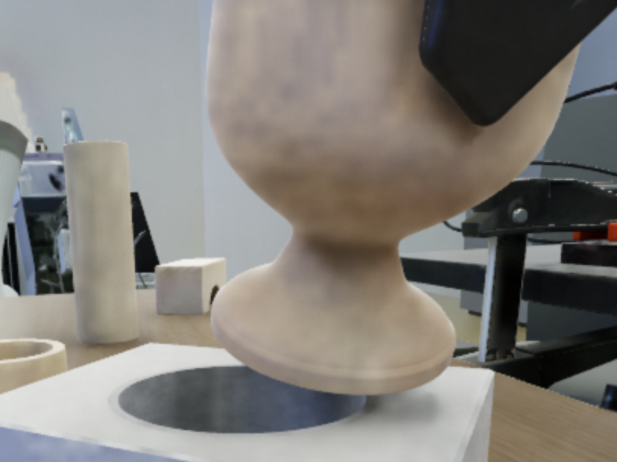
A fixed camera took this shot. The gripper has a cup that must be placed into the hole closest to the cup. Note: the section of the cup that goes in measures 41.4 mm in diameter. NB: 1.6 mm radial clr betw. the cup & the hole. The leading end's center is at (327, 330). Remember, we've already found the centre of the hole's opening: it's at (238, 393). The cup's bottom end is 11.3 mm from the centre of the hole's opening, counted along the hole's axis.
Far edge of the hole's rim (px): (245, 365)
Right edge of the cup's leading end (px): (448, 342)
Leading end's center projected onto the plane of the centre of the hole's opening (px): (326, 392)
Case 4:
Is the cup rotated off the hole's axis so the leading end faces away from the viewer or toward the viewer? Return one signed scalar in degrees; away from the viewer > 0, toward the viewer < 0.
18
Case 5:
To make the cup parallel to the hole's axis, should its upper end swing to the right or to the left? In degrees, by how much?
Left, 7°
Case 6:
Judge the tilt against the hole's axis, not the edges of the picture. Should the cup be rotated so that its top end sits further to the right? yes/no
no
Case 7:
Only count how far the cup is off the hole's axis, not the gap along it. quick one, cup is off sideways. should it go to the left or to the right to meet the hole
to the left
